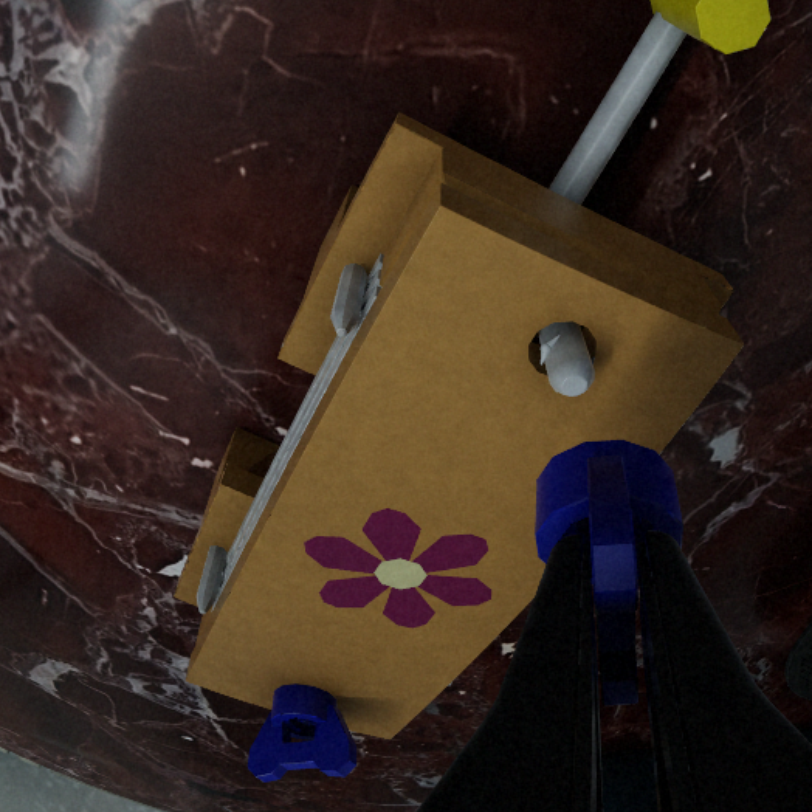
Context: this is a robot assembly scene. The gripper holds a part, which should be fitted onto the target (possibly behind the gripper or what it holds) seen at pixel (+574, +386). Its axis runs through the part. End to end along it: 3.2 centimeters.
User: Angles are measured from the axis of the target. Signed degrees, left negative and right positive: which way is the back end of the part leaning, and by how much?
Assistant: -8°

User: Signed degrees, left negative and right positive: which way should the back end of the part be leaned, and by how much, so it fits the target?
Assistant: +8°

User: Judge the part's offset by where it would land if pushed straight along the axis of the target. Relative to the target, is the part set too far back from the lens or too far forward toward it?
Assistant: Too far forward toward the lens, 3.8 mm.
